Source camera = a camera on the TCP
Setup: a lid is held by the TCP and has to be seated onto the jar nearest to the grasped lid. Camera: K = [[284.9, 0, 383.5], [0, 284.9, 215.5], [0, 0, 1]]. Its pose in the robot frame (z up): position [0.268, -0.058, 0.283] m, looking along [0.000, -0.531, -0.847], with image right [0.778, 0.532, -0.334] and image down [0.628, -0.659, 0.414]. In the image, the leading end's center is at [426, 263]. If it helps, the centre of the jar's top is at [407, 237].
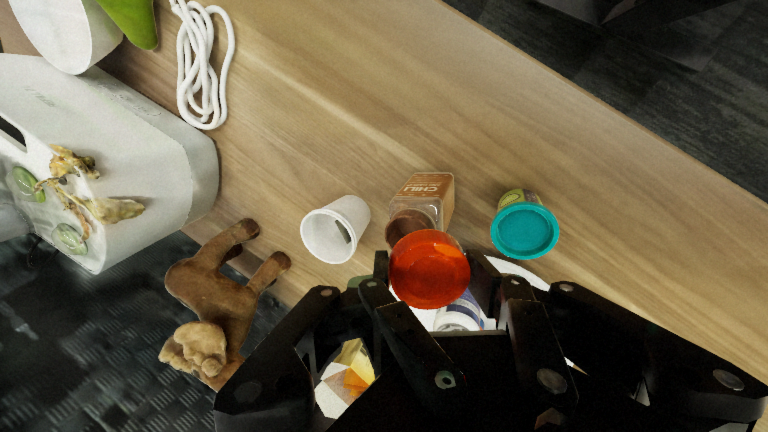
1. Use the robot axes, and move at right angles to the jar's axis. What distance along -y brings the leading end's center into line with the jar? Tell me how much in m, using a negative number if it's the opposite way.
+0.0209
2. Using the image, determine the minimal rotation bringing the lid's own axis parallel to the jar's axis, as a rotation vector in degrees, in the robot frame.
[15, -16, 0]
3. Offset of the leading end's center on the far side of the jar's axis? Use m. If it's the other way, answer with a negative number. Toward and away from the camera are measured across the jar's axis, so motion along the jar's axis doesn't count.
-0.0166
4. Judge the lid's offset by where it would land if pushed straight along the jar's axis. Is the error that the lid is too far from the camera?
No
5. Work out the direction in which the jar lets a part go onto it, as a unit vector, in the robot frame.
[0.00, 0.00, -1.00]
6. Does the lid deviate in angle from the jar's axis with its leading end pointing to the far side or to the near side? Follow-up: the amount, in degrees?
Far side, 11 degrees
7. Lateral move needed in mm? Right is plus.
-17.7 mm
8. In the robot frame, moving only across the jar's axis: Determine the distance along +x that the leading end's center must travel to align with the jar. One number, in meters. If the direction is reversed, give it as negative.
-0.0123
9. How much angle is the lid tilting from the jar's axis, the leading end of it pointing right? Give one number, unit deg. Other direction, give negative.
-19
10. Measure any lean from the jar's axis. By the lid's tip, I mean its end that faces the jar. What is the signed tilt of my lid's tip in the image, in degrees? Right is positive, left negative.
-19°
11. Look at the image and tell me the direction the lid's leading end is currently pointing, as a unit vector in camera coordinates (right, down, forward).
[-0.04, -0.38, 0.92]
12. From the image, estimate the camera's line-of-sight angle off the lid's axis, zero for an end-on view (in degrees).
33 degrees
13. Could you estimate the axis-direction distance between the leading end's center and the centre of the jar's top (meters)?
0.0416 m
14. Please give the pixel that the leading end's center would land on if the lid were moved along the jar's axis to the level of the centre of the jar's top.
[438, 230]
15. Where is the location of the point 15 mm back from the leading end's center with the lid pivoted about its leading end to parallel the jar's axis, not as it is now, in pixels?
[420, 278]
